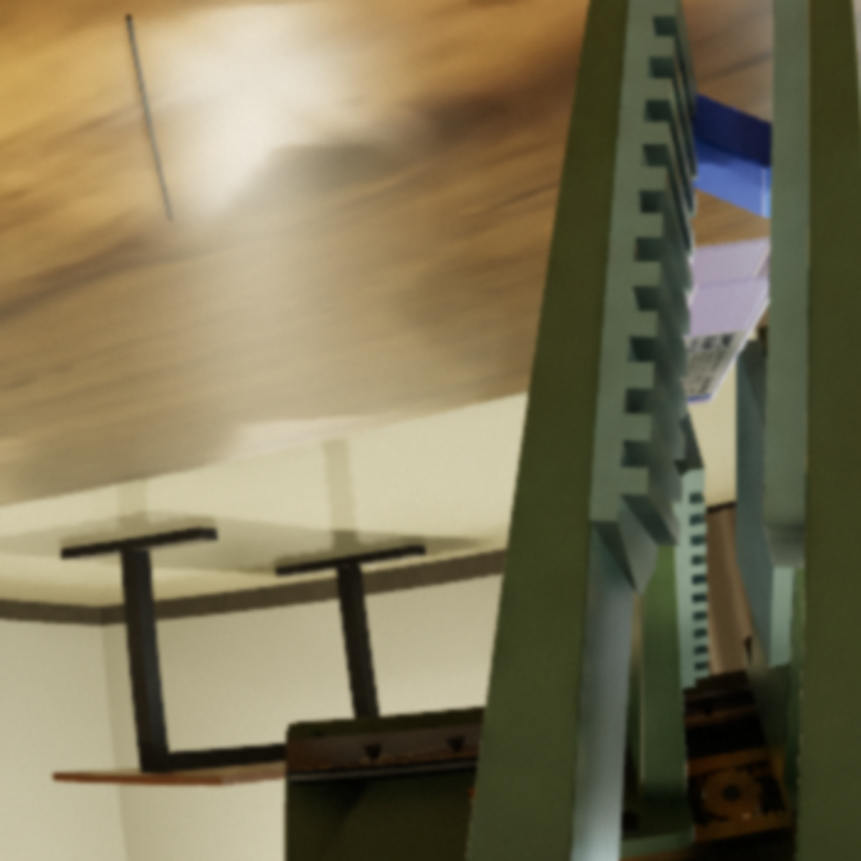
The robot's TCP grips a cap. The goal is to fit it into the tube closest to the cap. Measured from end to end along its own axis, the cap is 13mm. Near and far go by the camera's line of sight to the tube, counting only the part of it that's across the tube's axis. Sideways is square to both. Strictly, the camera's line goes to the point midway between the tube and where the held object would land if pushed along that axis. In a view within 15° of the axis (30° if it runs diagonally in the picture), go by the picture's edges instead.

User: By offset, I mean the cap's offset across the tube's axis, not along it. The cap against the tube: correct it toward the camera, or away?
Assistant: toward the camera
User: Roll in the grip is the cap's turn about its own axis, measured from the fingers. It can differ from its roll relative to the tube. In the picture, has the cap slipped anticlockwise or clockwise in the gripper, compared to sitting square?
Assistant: clockwise
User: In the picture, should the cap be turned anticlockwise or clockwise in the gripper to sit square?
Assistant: anticlockwise
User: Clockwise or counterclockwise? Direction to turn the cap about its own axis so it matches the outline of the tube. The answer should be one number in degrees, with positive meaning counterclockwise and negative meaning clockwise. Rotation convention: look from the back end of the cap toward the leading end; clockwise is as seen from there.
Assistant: 38
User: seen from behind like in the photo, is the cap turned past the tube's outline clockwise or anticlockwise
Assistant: clockwise
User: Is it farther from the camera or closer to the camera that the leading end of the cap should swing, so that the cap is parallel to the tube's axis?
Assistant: farther
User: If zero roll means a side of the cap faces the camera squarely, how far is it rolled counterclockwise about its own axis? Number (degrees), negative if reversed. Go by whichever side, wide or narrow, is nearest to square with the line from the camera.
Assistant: -33
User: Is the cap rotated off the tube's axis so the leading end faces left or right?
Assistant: right
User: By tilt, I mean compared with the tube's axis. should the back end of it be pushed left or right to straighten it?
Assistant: right
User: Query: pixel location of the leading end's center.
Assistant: [737, 190]
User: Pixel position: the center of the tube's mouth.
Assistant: [734, 262]
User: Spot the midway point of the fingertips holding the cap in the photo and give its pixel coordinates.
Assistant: [729, 50]
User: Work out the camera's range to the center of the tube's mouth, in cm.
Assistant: 14.0 cm
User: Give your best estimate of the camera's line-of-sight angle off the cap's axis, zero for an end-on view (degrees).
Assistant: 29
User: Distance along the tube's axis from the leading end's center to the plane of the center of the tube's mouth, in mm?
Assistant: 6.7 mm
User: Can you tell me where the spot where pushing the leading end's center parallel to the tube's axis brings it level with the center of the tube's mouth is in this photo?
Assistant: [730, 212]
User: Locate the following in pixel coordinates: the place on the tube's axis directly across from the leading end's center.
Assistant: [742, 243]
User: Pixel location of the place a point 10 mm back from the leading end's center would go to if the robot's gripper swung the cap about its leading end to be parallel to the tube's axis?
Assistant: [750, 154]
